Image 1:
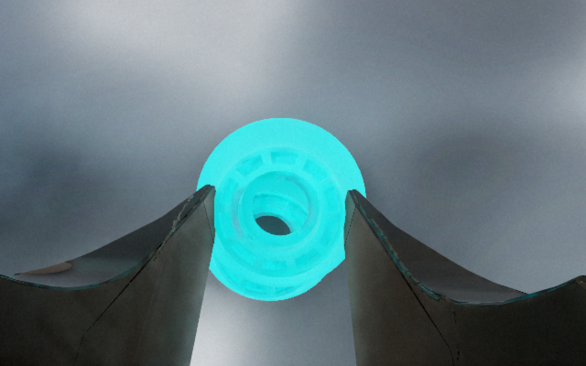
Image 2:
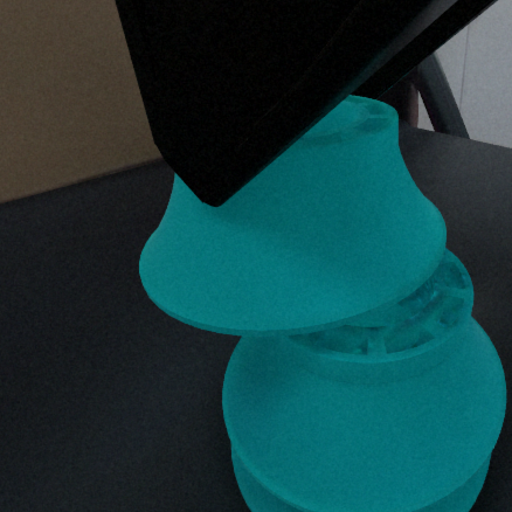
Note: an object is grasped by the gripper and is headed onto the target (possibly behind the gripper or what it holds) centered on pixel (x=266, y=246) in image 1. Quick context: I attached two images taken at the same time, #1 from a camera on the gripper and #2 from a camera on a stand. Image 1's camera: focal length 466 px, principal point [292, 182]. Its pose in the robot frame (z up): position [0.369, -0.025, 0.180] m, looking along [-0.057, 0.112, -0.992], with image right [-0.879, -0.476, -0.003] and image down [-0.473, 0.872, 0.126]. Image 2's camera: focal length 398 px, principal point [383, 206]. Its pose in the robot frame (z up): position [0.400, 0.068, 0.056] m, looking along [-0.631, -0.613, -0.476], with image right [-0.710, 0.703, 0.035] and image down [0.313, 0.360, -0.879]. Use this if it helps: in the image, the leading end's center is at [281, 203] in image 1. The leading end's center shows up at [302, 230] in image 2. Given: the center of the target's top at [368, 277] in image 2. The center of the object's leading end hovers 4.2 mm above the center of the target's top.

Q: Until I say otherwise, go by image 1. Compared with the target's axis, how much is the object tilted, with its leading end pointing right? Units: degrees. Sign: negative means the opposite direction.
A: 0
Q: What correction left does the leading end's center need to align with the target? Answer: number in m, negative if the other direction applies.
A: +0.006
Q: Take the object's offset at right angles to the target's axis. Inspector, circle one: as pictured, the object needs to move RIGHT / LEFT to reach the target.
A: Left
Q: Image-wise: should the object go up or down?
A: Down
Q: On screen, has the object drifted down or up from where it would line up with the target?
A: Up
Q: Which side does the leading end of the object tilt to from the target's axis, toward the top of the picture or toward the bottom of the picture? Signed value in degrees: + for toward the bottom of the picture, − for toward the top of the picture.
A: +3
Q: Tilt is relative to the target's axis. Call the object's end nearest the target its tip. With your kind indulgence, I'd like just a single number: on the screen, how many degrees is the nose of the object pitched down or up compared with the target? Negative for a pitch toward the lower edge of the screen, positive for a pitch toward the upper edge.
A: -3°
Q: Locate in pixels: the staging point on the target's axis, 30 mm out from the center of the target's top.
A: [260, 270]
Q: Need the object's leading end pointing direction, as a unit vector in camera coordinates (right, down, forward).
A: [0.00, -0.08, 1.00]
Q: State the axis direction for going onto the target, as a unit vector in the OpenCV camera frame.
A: [0.00, -0.13, 0.99]
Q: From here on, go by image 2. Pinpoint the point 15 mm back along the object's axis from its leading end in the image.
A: [294, 166]
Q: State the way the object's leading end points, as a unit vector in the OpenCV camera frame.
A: [0.01, 0.89, 0.46]
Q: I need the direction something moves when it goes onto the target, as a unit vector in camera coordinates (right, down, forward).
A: [-0.04, 0.88, 0.48]
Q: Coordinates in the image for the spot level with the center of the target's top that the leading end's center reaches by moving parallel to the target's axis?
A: [303, 245]
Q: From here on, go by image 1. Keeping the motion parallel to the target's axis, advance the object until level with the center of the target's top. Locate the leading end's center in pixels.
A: [281, 201]
